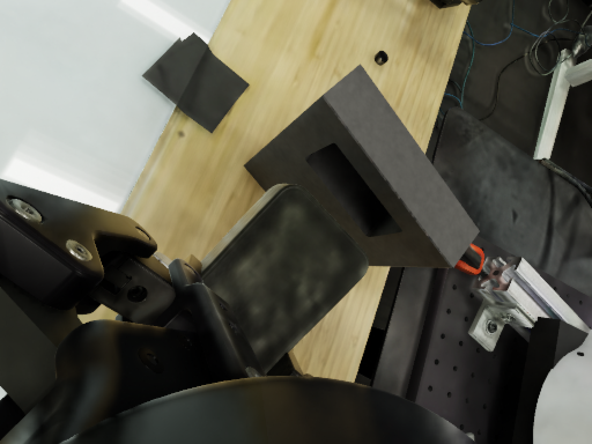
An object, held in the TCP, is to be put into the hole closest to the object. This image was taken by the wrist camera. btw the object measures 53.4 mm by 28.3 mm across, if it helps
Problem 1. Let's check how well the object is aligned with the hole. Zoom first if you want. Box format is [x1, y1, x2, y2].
[170, 60, 460, 350]
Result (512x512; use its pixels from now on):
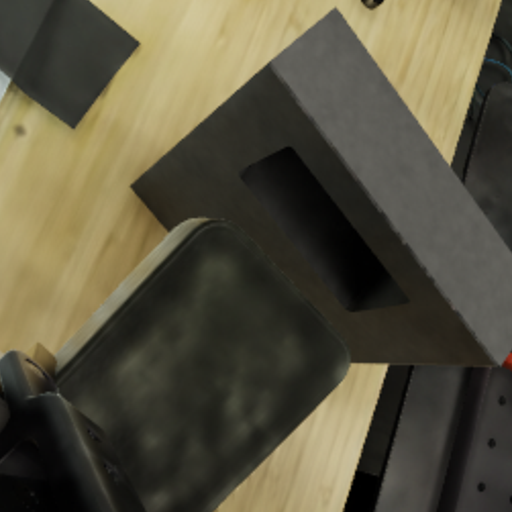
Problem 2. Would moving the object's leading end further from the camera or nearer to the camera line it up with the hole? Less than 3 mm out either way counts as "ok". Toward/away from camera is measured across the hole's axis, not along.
further
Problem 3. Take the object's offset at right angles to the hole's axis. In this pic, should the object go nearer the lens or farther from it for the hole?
Farther
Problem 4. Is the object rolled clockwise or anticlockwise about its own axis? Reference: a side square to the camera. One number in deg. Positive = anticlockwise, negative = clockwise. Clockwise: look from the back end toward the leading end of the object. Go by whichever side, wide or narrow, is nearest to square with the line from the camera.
-15
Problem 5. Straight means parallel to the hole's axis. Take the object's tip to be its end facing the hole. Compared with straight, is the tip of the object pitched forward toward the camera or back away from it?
The tip is pitched forward toward the camera.
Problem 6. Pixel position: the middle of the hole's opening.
(321, 236)
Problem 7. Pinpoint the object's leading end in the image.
(279, 277)
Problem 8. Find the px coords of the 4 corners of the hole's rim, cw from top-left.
(236, 173), (288, 141), (413, 305), (347, 312)
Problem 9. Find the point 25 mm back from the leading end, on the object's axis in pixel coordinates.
(211, 348)
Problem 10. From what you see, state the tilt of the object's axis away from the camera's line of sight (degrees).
80
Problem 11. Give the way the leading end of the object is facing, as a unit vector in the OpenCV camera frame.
[0.70, -0.71, 0.10]
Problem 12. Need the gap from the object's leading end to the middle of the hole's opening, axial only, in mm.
23
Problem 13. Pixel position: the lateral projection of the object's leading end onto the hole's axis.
(268, 290)
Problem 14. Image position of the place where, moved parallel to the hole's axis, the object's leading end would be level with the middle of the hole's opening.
(334, 221)
